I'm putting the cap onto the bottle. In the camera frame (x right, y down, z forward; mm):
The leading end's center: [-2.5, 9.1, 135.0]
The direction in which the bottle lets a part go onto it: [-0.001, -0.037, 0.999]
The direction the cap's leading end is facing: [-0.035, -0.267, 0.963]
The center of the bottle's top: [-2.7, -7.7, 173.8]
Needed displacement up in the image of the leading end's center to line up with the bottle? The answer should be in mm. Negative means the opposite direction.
15.4

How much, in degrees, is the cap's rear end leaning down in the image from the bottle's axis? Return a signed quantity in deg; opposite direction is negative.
13.4

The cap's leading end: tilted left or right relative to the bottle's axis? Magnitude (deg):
left, 2.0 degrees
